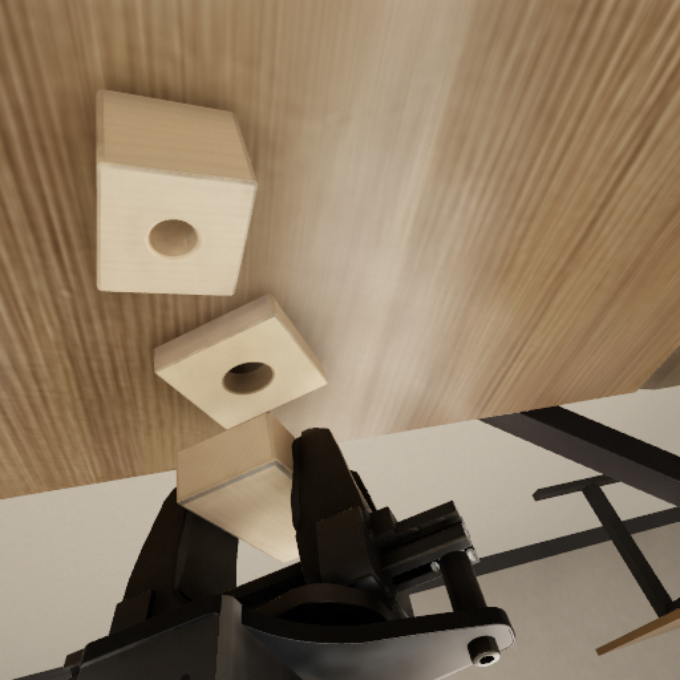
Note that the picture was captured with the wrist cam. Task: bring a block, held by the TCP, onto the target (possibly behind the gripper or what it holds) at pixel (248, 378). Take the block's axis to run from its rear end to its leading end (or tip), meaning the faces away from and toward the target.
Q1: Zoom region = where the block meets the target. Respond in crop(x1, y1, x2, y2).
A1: crop(80, 240, 380, 540)
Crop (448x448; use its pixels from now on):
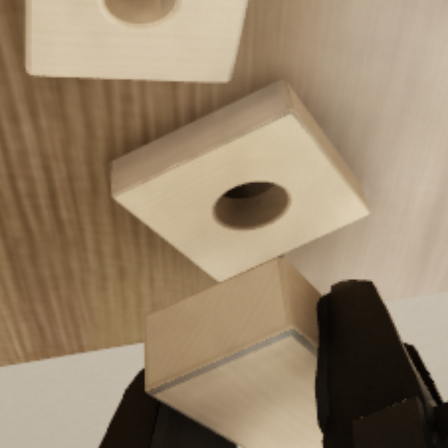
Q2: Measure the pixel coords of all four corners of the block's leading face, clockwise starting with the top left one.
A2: (139, 313), (281, 248), (402, 374), (290, 422)
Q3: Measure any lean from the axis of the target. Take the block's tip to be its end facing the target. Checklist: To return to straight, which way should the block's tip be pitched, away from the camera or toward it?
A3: The tip should be pitched 4° toward the camera.
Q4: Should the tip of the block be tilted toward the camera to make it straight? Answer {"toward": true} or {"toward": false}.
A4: {"toward": true}
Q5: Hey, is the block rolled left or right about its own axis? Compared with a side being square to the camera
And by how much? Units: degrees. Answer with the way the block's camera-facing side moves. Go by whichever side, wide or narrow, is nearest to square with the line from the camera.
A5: 22 degrees left
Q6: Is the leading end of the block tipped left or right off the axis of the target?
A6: right
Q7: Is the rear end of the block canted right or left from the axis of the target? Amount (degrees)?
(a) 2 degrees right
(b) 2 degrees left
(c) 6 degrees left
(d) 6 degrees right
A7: b
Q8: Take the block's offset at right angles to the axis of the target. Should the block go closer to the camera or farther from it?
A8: Closer
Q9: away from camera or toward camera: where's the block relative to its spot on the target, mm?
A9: away from camera, 5.1 mm
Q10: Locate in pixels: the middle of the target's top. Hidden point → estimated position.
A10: (252, 206)
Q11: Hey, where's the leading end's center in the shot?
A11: (287, 347)
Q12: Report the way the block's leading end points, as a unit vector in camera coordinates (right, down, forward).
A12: [-0.24, -0.70, 0.67]
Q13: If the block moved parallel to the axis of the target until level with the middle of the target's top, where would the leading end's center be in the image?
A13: (258, 218)
